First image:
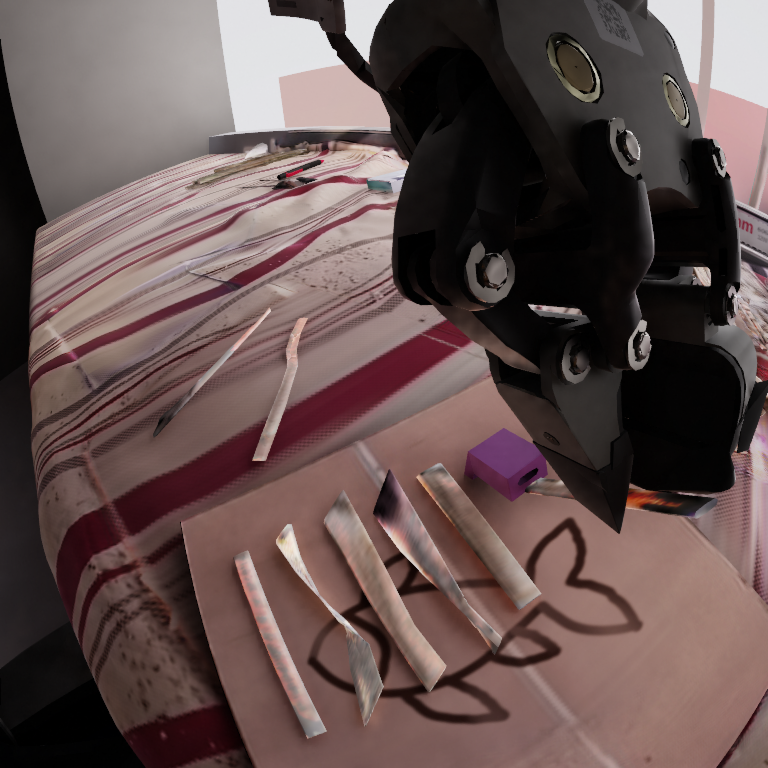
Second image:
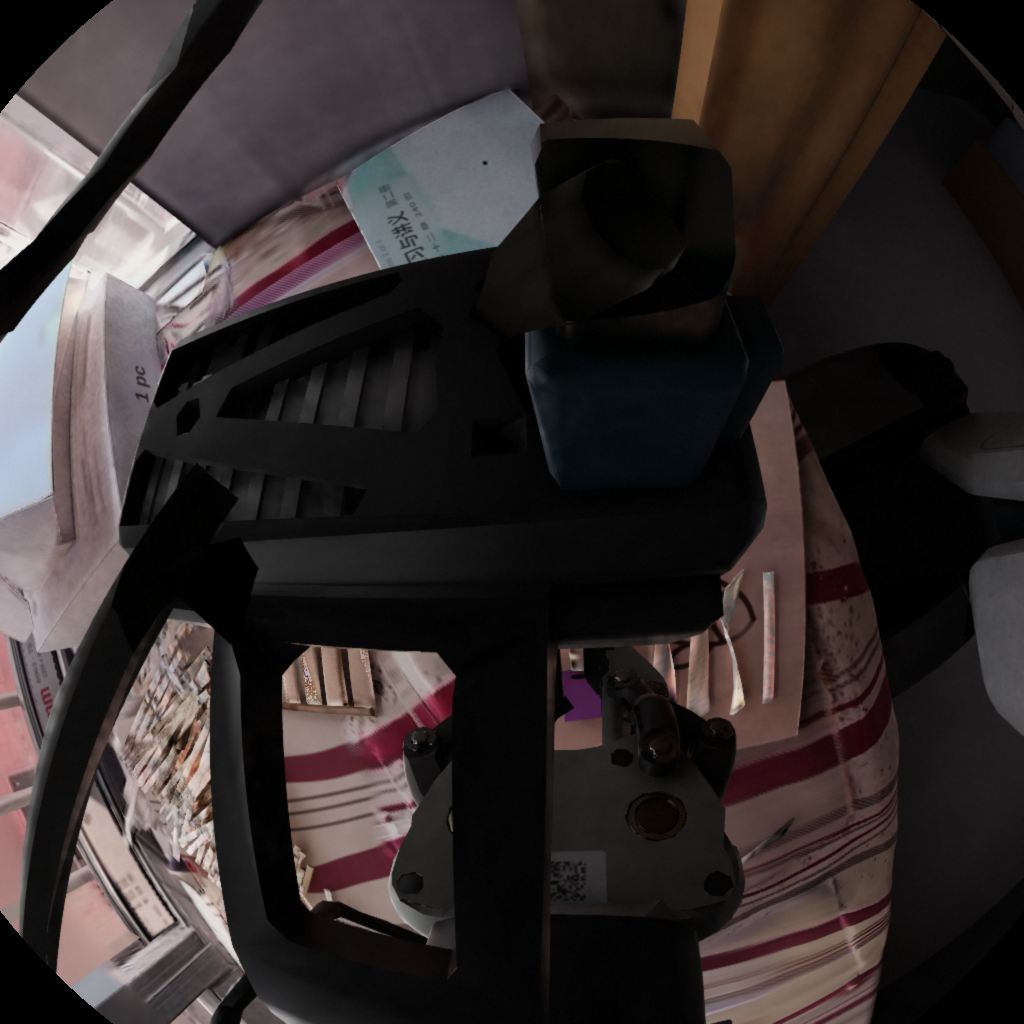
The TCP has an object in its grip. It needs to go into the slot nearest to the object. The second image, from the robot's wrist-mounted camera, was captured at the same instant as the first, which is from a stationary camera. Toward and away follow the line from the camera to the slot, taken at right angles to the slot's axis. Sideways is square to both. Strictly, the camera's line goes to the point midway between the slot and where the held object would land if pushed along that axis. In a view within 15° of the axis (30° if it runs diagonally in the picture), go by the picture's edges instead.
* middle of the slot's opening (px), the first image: (528, 476)
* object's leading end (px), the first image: (533, 485)
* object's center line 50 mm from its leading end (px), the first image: (649, 502)
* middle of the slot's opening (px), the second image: (581, 676)
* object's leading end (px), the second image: (580, 669)
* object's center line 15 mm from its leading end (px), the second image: (579, 652)
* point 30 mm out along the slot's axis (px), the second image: (578, 622)
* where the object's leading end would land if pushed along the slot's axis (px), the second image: (580, 672)
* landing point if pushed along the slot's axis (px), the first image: (528, 482)
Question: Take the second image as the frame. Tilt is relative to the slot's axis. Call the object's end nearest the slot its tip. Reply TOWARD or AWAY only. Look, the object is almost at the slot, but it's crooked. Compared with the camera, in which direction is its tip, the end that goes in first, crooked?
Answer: AWAY
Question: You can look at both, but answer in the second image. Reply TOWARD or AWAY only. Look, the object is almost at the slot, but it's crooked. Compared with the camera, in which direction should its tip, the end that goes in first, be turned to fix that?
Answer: TOWARD
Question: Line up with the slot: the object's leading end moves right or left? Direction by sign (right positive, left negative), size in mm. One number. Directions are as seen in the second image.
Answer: 0
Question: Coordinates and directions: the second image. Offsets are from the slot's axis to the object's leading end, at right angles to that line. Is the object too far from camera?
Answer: Yes
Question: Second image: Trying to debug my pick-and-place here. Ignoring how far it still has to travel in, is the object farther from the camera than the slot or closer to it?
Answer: Farther
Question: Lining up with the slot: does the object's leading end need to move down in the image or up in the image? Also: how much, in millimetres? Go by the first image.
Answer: up, 2 mm
